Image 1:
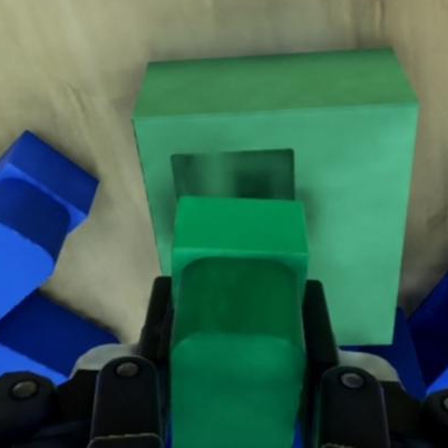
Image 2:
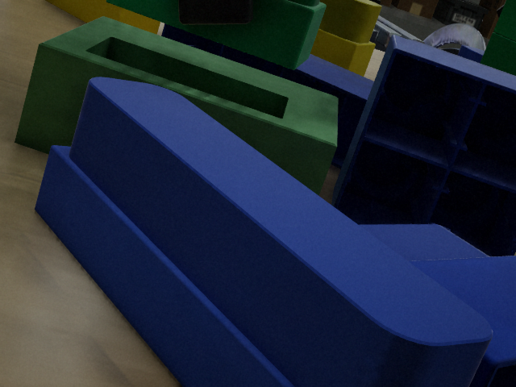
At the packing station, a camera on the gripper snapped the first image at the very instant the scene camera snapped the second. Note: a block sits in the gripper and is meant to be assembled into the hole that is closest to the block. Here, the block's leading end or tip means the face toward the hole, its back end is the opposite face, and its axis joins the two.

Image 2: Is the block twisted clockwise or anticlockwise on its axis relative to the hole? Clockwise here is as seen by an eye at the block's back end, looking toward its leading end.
Clockwise

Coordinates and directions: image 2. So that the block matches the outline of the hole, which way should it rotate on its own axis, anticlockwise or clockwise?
Anticlockwise

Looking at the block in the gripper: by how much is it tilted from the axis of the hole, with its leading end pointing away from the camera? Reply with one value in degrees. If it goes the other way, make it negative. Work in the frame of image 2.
0

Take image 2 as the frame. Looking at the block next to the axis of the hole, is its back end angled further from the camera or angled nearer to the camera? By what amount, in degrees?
0°

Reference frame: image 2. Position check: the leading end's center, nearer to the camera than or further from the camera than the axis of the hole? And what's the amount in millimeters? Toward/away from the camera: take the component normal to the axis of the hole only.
1.2 mm nearer

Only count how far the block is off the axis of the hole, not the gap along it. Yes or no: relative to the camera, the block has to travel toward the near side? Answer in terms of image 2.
No
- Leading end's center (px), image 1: (235, 285)
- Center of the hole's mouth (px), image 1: (239, 240)
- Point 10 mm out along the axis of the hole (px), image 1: (239, 265)
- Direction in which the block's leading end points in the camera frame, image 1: [0.03, -0.54, 0.84]
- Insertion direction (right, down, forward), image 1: [0.04, -0.54, 0.84]
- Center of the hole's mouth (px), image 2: (192, 75)
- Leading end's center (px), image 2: (210, 31)
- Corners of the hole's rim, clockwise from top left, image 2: (84, 50), (111, 36), (288, 97), (282, 119)
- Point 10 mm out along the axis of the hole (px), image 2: (201, 46)
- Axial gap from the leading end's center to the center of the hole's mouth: 16.1 mm
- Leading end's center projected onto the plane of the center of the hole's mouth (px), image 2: (196, 77)
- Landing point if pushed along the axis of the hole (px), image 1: (236, 244)

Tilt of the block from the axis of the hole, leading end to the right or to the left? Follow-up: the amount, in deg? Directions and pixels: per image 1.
0°
